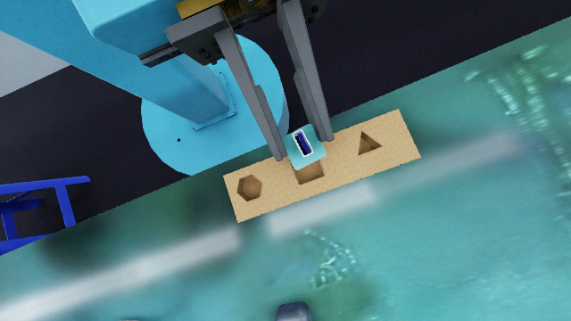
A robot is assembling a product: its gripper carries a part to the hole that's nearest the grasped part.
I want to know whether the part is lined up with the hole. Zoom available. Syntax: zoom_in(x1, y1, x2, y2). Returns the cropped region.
zoom_in(250, 120, 350, 220)
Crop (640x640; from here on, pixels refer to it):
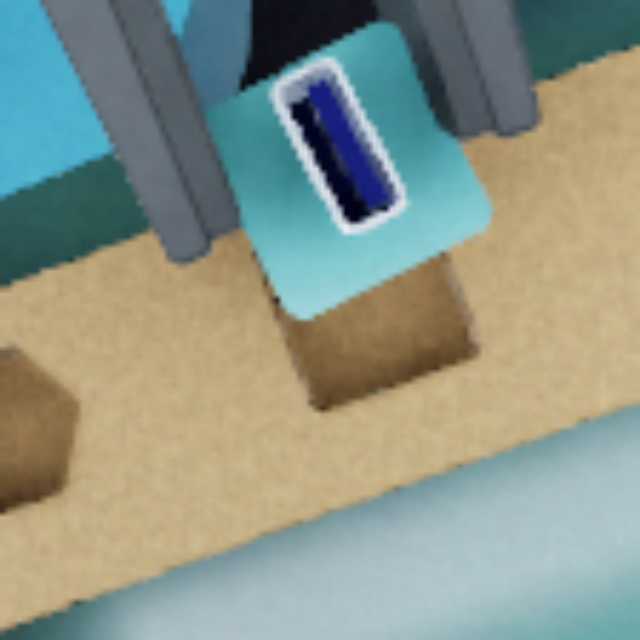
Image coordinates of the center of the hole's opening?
[365, 296]
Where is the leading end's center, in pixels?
[342, 172]
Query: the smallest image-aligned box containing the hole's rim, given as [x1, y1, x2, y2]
[247, 176, 487, 417]
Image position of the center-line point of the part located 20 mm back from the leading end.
[342, 149]
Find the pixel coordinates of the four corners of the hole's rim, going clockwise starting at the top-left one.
[247, 241], [418, 176], [487, 353], [312, 417]
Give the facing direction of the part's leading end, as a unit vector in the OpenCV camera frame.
[0.09, 0.02, 1.00]
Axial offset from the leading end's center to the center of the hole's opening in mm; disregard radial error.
Hard to tell when looking along the axis: roughly 29 to 45 mm. A side view would settle it.
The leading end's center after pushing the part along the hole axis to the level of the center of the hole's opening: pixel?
[347, 215]
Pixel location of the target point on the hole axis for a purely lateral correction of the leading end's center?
[364, 276]
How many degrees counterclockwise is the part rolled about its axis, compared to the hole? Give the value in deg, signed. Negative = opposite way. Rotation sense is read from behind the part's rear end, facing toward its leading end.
7
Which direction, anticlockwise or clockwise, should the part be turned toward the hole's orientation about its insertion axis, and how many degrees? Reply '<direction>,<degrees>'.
clockwise,7
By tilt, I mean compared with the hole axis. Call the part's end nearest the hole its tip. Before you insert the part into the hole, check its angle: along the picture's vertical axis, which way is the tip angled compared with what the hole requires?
Up
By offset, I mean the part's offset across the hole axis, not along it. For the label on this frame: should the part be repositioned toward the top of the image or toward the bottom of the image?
Bottom
